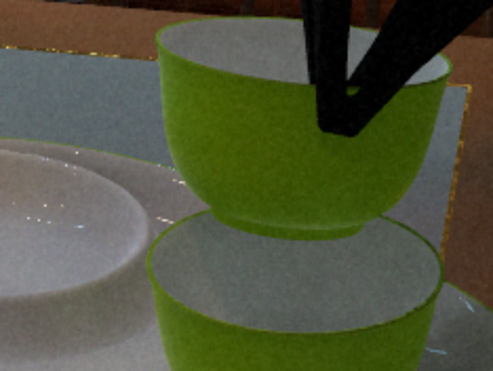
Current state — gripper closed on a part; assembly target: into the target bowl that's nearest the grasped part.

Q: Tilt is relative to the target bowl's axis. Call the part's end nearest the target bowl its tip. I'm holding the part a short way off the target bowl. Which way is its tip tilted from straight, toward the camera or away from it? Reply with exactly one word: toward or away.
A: toward

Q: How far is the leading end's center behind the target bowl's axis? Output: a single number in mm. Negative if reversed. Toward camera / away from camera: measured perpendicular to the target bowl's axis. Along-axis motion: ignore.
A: 29

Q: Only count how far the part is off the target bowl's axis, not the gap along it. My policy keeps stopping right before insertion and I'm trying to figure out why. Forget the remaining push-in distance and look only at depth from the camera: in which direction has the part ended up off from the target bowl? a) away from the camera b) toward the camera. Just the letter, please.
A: a

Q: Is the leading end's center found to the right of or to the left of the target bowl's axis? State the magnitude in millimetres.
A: 4 mm left

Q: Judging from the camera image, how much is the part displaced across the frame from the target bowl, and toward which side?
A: 4 mm toward the left

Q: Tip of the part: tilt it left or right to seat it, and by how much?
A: Right by 3.3°

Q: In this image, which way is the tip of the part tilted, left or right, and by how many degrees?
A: Left, 3.3 degrees
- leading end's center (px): (287, 217)
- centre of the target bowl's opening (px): (295, 263)
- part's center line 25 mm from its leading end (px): (294, 154)
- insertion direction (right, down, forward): [-0.04, 0.86, 0.51]
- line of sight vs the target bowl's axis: 63.5°
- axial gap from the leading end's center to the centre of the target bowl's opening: 5 mm
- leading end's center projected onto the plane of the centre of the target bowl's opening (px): (287, 229)
